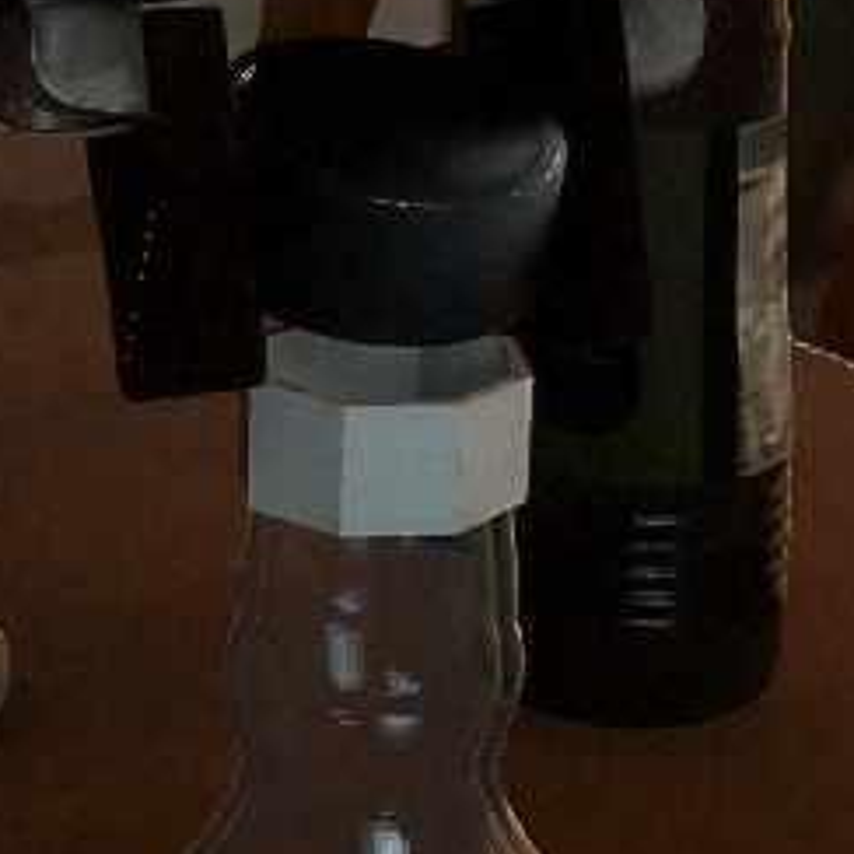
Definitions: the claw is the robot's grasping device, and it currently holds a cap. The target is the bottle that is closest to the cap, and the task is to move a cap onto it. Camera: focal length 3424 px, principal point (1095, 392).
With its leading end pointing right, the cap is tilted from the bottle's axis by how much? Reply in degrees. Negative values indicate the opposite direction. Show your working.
Leading end at (367, 261)
10 mm back along its center line: (382, 176)
If it were straight, that would be at (371, 168)
The difference has a component of 11.1 px right
At about 10.07 px/mm, that's 11.1 / 10.07 = 1.1 mm
Its tail end leans asin(1.1 / 10) = 6° that way, so its leading end points left
Final answer: -6

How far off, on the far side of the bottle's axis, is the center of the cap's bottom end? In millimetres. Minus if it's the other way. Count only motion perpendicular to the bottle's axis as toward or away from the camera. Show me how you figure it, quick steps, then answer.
Leading end at (367, 261), bottle at (388, 357)
Gap along the axis ≈ 7.6 mm
Pushed straight on, it lands at (365, 331)
Its miss has a component of 24.6 px farther from the camera
Scale that way ≈ 3.16 px/mm
Offset = 24.6 / 3.16 = 7.8 mm
Final answer: 7.8

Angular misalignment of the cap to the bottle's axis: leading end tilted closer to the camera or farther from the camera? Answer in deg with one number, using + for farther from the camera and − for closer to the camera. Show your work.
If it were straight, the cap would be seen about 72° from end-on
It's seen about 61° from end-on
Its tail end leans 72 - 61 = 11° closer to the camera, so its leading end points farther from the camera
Final answer: 11
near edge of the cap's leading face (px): (359, 348)
